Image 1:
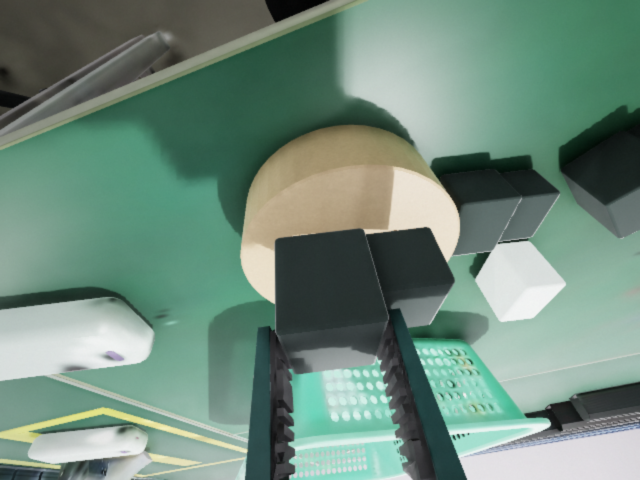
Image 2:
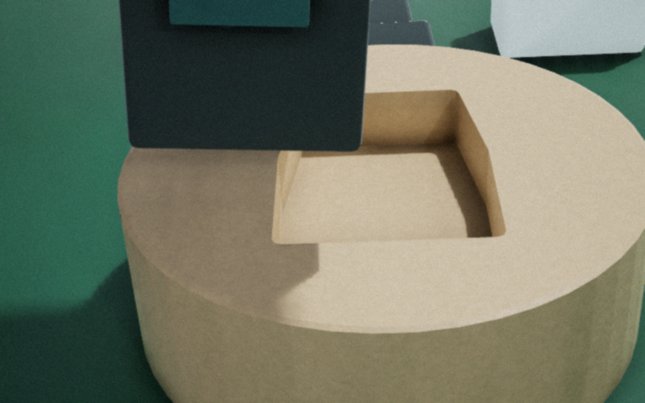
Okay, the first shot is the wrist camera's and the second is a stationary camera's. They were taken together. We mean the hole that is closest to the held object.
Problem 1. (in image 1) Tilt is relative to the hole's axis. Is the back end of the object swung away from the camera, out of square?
Yes
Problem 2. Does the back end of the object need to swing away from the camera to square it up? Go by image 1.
No
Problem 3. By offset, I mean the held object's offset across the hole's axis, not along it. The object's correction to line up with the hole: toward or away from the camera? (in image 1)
Away
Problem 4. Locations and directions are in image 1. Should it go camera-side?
No.
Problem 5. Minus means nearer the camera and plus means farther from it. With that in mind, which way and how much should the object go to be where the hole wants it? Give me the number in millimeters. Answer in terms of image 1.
+29.5 mm
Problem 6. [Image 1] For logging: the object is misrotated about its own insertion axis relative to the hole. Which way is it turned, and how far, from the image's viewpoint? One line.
counterclockwise 1.9 degrees
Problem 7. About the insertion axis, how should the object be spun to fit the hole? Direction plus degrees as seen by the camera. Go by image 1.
CW 1.9°
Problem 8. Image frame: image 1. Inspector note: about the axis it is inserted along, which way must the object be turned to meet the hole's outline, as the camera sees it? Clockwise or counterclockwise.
clockwise
